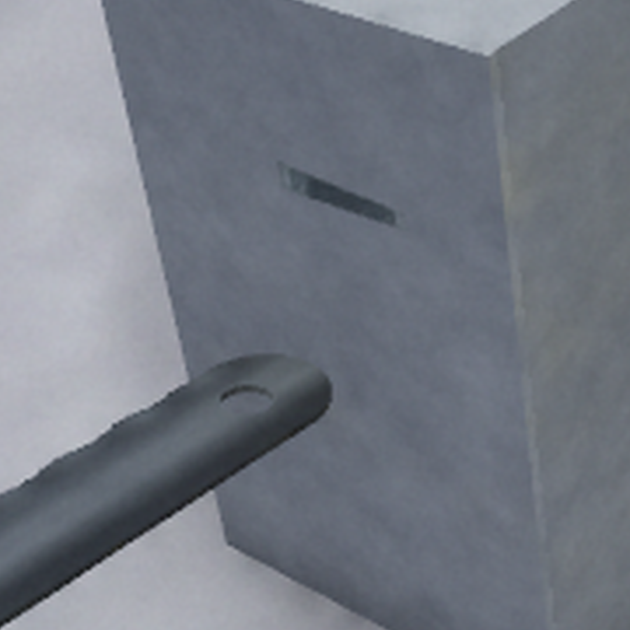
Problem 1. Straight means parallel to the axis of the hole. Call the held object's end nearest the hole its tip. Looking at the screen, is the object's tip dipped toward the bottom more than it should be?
Yes

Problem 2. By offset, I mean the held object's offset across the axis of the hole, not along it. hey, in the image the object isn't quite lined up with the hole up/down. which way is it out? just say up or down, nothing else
down

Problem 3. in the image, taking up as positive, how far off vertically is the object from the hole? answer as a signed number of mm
-9 mm

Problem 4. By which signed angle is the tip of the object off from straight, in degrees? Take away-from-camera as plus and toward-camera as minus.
+7°

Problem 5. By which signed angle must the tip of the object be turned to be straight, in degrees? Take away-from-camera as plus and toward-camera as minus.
-7°

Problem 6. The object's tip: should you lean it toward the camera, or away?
toward

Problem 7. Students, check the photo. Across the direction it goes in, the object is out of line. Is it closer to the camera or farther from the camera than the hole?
Closer

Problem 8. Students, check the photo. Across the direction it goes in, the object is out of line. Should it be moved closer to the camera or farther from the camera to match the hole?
Farther

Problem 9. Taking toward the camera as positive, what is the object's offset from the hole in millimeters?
4 mm
